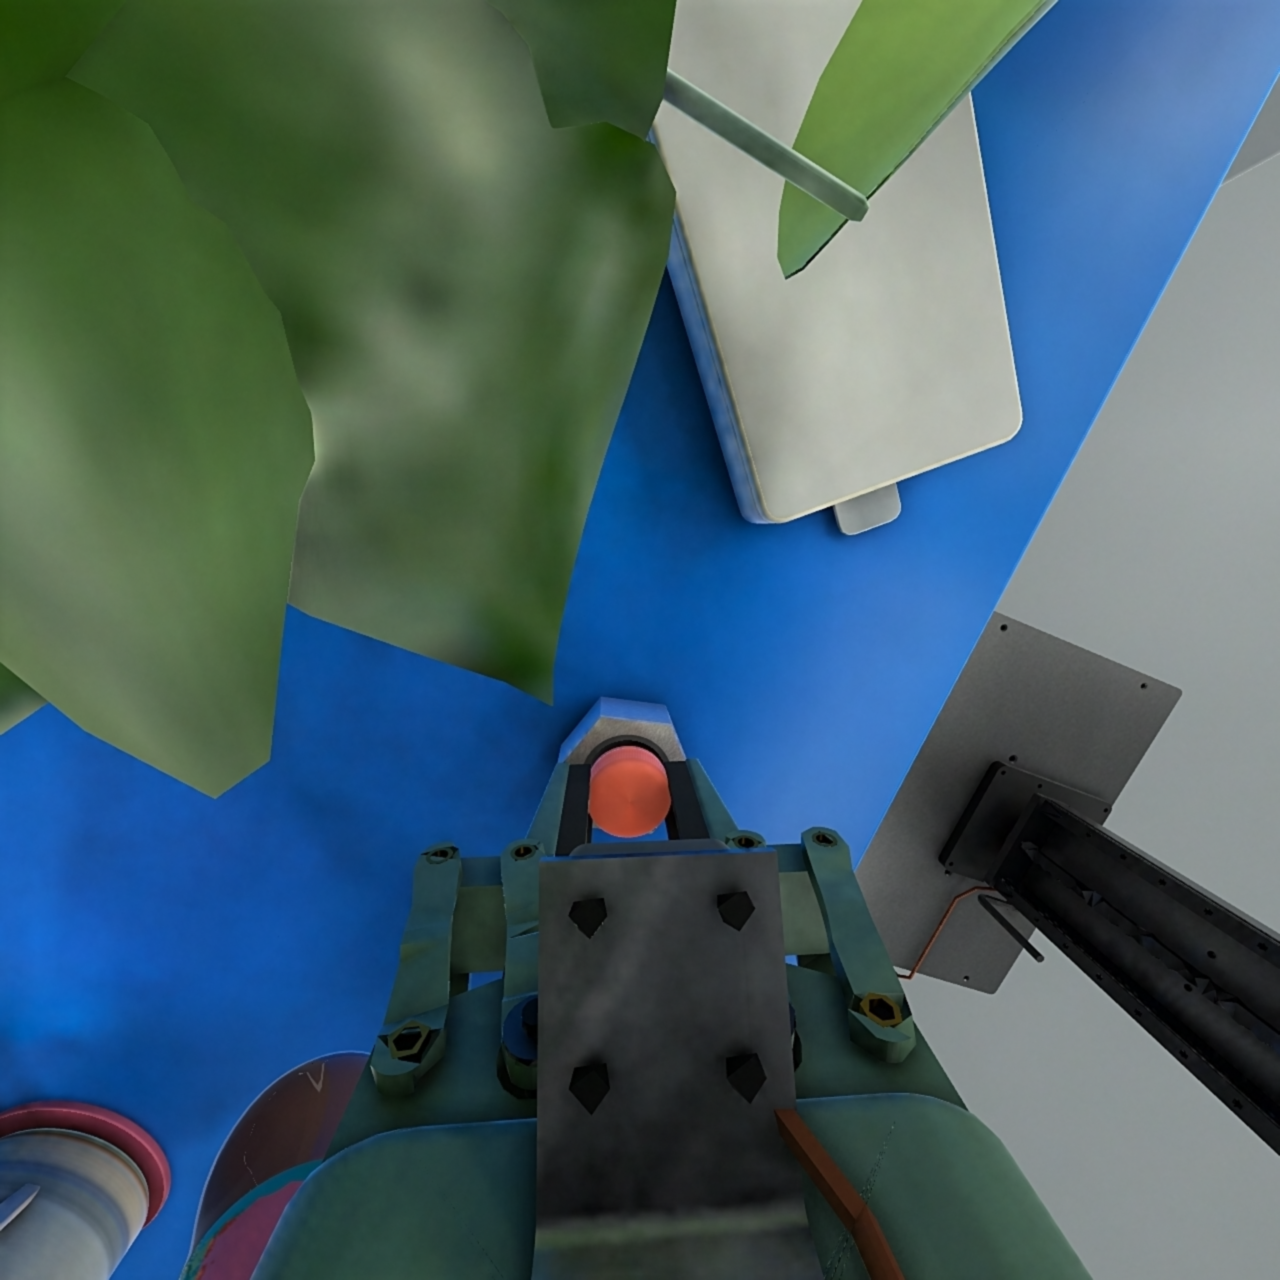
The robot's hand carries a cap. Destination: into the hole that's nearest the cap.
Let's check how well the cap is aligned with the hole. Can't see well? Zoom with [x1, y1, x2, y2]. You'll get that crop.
[550, 680, 720, 850]
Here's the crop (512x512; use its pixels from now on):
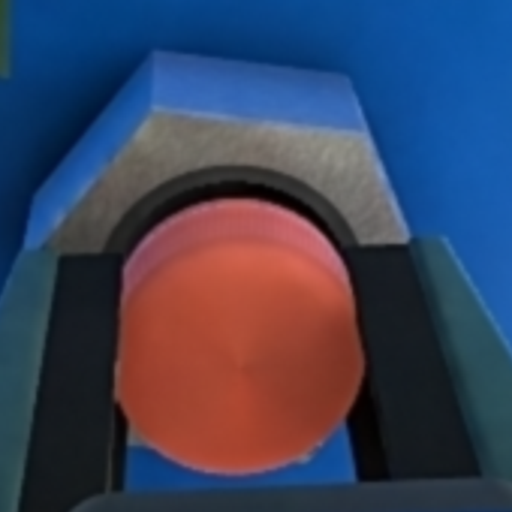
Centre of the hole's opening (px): [231, 292]
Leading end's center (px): [232, 303]
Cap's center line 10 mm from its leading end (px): [237, 345]
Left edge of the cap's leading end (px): [115, 315]
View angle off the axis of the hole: 28°
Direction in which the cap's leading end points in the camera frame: [-0.08, -0.20, 0.98]
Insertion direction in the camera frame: [-0.06, -0.22, 0.97]
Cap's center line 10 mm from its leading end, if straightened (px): [236, 347]
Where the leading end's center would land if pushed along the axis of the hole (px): [228, 259]
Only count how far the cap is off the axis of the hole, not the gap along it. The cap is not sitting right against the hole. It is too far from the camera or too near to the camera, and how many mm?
Too near to the camera, by 4.6 mm.
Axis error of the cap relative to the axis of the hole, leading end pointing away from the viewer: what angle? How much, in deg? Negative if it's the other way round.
1
